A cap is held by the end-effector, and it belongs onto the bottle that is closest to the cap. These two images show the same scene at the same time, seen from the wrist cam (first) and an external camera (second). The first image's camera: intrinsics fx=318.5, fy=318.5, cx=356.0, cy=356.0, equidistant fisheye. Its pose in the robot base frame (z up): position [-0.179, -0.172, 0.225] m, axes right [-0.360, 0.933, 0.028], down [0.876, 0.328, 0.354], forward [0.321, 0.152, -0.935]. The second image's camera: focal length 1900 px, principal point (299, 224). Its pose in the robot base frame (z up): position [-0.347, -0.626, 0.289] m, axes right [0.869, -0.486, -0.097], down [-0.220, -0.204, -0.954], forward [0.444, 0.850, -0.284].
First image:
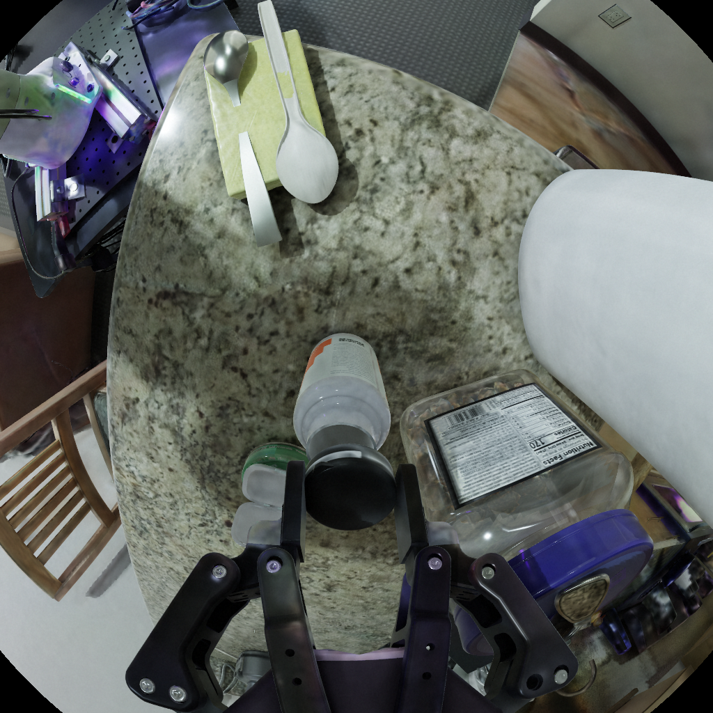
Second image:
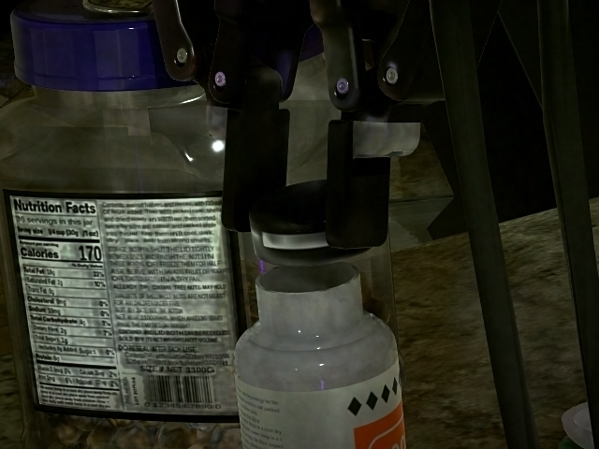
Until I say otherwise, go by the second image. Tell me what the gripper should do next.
Swing the cap's tail end 3° right and 2° farther from the camera, pivoting on its leading end. Move the cap 0.5 cm left and 1.0 cm closer to the camera. Then push it straight on.
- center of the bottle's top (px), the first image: (341, 451)
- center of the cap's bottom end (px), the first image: (348, 479)
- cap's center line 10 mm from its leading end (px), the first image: (349, 494)
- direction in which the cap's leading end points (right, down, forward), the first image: [-0.04, -0.30, 0.95]
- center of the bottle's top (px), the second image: (307, 276)
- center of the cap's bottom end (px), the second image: (319, 243)
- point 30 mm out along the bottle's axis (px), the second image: (297, 181)
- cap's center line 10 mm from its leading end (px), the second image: (315, 212)
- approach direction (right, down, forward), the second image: [0.10, 0.95, 0.28]
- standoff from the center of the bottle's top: 0.7 cm
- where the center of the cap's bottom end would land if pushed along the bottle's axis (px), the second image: (321, 264)
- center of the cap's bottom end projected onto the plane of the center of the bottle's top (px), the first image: (348, 469)
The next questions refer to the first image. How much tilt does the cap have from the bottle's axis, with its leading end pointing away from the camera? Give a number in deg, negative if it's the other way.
+3
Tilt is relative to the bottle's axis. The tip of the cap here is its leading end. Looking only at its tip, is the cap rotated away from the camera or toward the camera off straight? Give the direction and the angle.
Away from the camera, 3°
